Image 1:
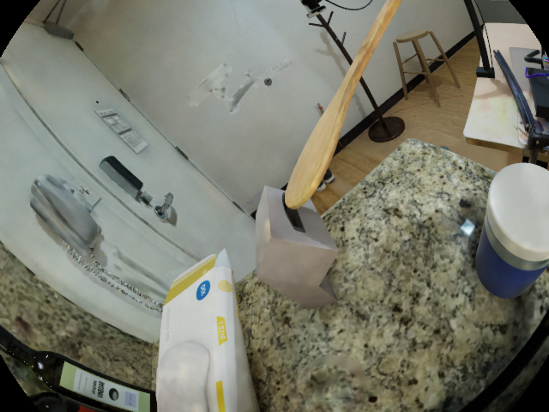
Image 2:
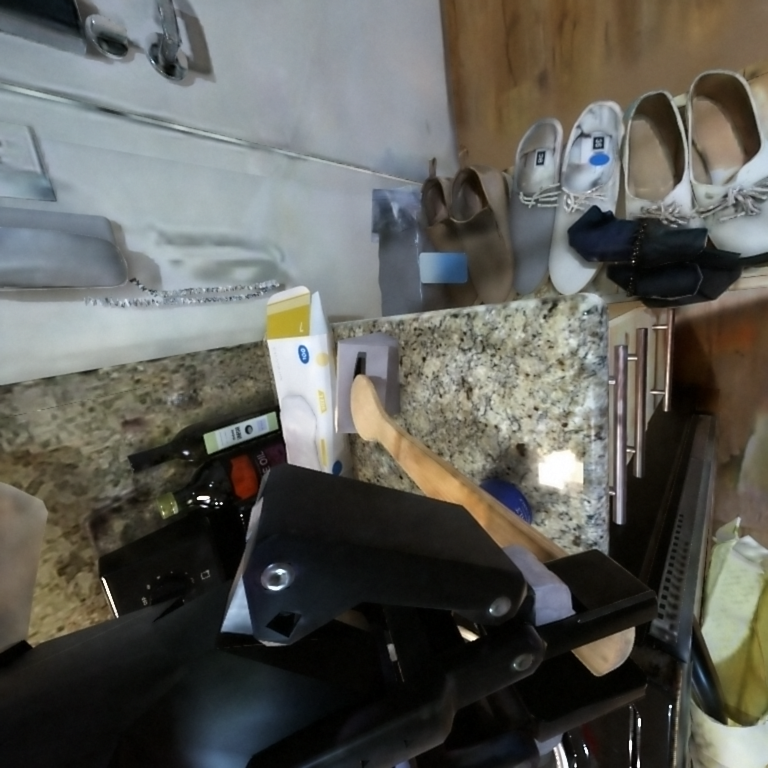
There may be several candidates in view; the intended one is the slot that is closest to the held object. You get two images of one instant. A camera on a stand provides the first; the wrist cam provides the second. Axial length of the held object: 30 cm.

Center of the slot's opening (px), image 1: (290, 208)
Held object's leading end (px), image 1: (287, 204)
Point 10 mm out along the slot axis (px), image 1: (294, 199)
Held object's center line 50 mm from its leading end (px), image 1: (315, 152)
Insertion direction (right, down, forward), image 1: [-0.29, 0.87, 0.39]
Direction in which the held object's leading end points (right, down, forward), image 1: [-0.44, 0.82, 0.37]
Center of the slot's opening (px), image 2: (358, 386)
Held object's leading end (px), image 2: (352, 396)
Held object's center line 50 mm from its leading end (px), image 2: (365, 409)
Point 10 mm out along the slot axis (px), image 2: (359, 388)
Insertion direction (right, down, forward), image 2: [-0.18, -0.20, 0.96]
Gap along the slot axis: 8.0 mm
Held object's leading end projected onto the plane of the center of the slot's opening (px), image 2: (351, 395)
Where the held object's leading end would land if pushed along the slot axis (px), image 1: (284, 212)
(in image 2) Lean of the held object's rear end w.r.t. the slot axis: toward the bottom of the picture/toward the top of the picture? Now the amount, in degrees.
Down, 1.1 deg
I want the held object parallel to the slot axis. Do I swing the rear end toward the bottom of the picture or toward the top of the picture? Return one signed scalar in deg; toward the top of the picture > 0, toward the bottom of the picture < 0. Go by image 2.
1.1
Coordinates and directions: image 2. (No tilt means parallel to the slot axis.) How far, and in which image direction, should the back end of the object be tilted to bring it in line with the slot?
8.9° to the left
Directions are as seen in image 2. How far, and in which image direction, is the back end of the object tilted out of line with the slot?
8.9° to the right
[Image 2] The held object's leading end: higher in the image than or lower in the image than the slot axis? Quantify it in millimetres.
Lower, 9.8 mm
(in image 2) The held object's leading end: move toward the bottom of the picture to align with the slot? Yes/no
No
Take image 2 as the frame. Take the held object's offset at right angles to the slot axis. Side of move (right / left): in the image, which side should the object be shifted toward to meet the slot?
Right
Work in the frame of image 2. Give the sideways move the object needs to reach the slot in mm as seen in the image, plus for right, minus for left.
+8.0 mm
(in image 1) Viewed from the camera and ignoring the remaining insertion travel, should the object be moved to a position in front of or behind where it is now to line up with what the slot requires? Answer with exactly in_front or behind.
behind
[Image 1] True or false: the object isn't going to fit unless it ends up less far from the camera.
False
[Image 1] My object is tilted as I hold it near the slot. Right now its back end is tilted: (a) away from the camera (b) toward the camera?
a
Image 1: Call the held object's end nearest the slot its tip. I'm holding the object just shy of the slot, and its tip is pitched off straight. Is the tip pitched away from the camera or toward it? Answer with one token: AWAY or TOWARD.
TOWARD
